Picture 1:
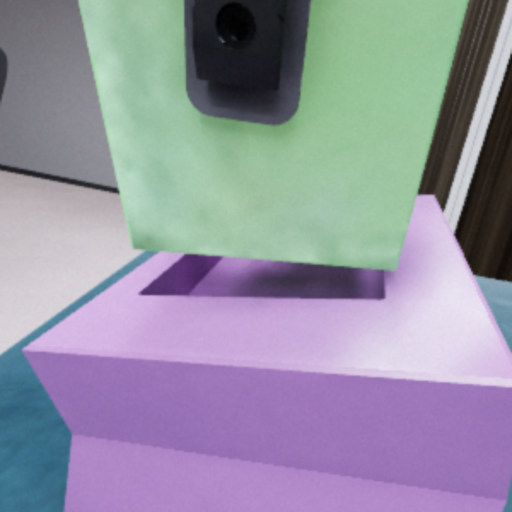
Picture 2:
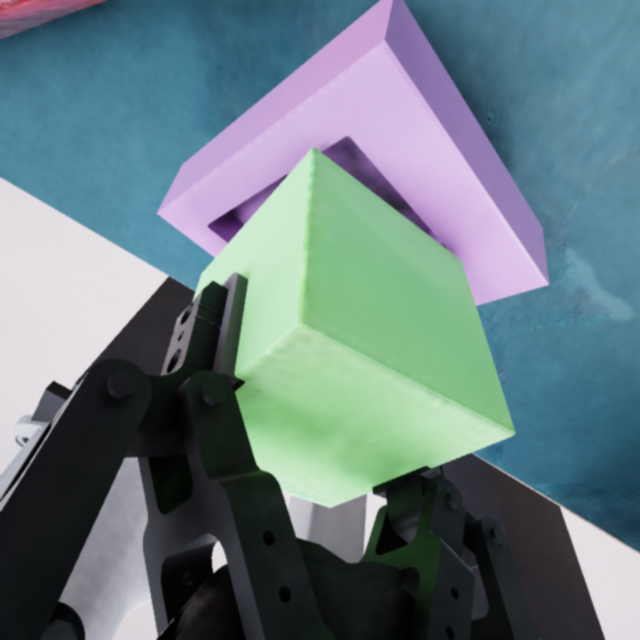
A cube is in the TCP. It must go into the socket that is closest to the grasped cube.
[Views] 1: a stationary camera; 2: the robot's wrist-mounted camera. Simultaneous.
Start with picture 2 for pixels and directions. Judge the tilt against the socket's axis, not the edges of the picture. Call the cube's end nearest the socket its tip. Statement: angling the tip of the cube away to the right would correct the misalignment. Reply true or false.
true
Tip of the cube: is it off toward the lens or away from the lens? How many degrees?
Away from the lens, 9°
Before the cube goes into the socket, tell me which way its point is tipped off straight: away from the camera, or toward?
Away
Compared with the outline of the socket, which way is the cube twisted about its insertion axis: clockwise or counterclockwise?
It's twisted counterclockwise.
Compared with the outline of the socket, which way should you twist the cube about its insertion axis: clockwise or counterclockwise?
Twist it clockwise.
